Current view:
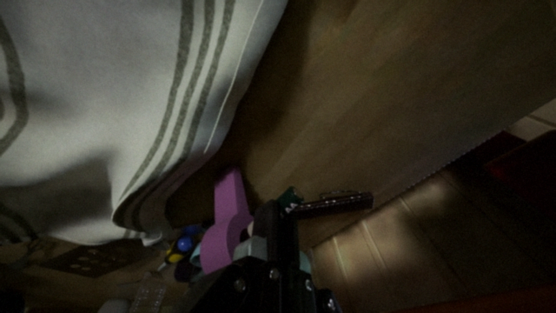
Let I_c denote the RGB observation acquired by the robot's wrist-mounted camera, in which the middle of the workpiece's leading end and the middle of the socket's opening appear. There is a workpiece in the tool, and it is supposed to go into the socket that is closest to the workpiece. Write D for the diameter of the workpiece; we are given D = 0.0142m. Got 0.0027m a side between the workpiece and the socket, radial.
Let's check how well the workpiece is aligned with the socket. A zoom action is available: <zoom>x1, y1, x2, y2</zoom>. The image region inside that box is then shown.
<zoom>210, 160, 330, 280</zoom>
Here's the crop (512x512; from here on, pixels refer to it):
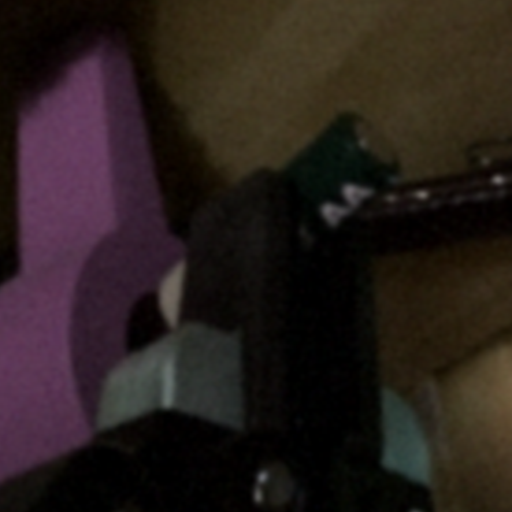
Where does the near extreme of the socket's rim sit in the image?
(128, 359)
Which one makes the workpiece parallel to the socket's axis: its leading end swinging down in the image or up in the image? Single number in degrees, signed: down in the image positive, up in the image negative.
-15
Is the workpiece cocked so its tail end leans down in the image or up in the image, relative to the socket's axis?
up
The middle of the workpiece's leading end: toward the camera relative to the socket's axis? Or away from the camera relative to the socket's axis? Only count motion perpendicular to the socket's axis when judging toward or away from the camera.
toward
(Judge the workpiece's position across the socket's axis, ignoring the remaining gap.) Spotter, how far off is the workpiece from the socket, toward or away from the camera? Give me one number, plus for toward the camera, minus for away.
+3.0 mm
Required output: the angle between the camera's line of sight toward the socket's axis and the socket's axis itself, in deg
50 deg
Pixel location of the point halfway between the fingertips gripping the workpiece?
(278, 218)
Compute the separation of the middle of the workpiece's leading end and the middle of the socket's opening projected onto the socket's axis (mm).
9.2 mm
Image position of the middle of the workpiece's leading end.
(184, 312)
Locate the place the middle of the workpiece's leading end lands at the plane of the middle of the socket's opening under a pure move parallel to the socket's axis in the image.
(147, 328)
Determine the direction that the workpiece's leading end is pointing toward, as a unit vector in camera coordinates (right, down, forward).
[-0.66, 0.69, 0.29]
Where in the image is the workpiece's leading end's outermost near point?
(159, 322)
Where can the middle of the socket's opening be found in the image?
(162, 344)
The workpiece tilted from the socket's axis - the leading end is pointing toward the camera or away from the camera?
away
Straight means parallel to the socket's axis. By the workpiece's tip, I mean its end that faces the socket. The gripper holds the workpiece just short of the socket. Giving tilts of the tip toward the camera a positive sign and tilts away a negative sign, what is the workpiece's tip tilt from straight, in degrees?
-4°
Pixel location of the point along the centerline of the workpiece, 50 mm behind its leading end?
(372, 142)
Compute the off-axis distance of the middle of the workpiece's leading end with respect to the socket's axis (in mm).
4.7 mm
